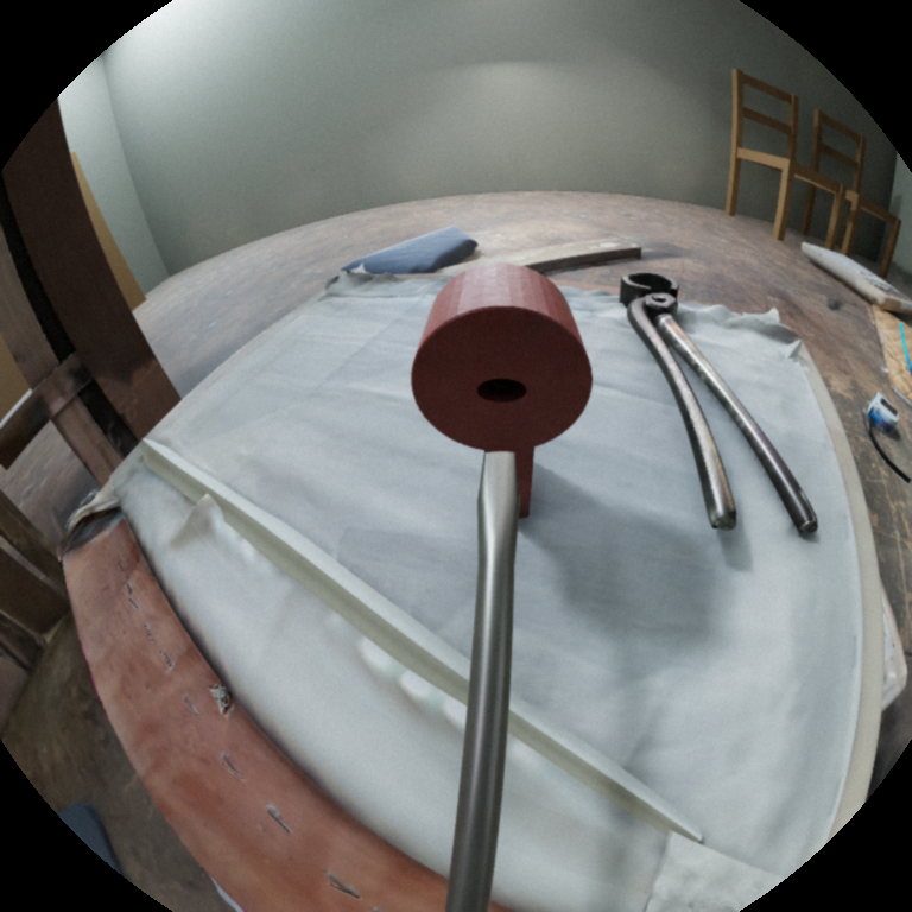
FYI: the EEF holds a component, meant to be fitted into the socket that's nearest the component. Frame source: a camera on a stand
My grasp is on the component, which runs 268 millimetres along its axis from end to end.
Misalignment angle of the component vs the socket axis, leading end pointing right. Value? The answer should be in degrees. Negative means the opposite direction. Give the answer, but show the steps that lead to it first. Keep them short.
Leading end at x=499, y=453
50 mm back along its center line: x=491, y=664
If it were straight, that would be at x=492, y=663
The difference has a component of 1.5 px left
At about 5.6 px/mm, that's 1.5 / 5.6 = 0.3 mm
Its tail end leans asin(0.3 / 50) = 0° that way
Final answer: 0

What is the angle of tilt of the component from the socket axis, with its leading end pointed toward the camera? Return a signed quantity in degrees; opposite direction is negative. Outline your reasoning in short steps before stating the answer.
Leading end at x=499, y=453
50 mm back along its center line: x=491, y=664
If it were straight, that would be at x=492, y=663
The difference has a component of 1.8 px away from the camera
At about 0.92 px/mm, that's 1.8 / 0.92 = 2.0 mm
Its tail end leans asin(2.0 / 50) = 2° that way, so its leading end points toward the camera
Final answer: +2

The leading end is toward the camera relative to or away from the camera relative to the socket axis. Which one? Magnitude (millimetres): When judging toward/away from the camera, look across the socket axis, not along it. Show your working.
Leading end at x=499, y=453, socket at x=501, y=390
Gap along the axis ≈ 17.8 mm
Pushed straight in, it lands at x=499, y=406
Its miss has a component of 16.0 px away from the camera
Scale that way ≈ 2.8 px/mm
Offset = 16.0 / 2.8 = 5.7 mm
Final answer: Away, 5.7 mm
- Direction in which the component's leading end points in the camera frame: [0.09, -0.77, 0.63]
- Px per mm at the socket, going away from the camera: 2.9
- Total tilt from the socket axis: 2 degrees
